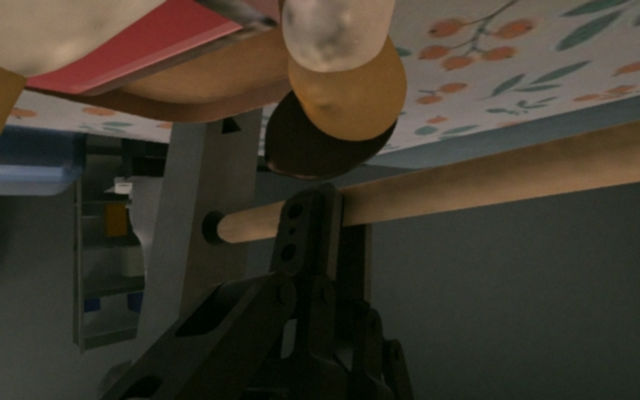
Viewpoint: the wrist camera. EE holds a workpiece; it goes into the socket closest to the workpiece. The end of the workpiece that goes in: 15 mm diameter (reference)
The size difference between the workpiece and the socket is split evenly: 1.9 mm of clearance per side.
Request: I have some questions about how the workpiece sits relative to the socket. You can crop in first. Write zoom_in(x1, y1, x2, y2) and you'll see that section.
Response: zoom_in(160, 160, 300, 300)
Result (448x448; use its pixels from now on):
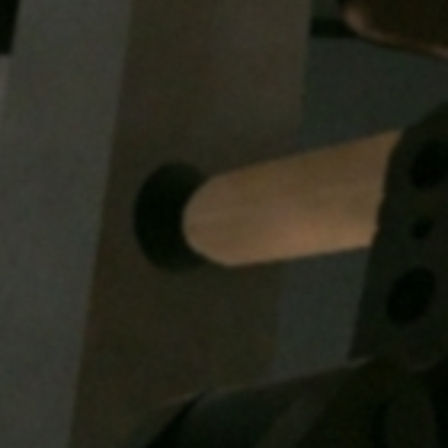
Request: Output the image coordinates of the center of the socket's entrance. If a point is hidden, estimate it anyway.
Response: (180, 218)
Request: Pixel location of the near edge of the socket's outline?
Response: (133, 221)
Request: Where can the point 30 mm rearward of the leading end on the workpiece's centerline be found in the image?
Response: (342, 197)
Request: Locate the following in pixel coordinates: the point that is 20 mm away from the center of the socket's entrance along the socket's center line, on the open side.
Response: (262, 212)
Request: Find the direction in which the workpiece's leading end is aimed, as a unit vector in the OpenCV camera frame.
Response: [-0.80, 0.18, 0.58]
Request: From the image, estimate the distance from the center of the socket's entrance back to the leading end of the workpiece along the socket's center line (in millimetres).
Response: 12.0 mm
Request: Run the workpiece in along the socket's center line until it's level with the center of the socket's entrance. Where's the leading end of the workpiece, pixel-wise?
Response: (159, 227)
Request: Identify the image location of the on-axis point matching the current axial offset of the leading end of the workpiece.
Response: (228, 214)
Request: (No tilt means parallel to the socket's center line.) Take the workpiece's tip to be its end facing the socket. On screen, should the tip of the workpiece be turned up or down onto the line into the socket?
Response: up
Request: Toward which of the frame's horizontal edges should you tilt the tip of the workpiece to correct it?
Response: Toward the top edge
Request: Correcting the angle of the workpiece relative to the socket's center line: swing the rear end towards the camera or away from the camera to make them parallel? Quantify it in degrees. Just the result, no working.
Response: Away, 1 deg
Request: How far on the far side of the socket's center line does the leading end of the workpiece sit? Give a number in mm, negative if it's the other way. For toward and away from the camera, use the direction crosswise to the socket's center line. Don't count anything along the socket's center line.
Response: -4.3
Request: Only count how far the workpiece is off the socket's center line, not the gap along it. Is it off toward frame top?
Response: No
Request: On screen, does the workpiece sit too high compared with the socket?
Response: No
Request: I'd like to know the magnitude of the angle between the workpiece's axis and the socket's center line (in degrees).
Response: 5 deg
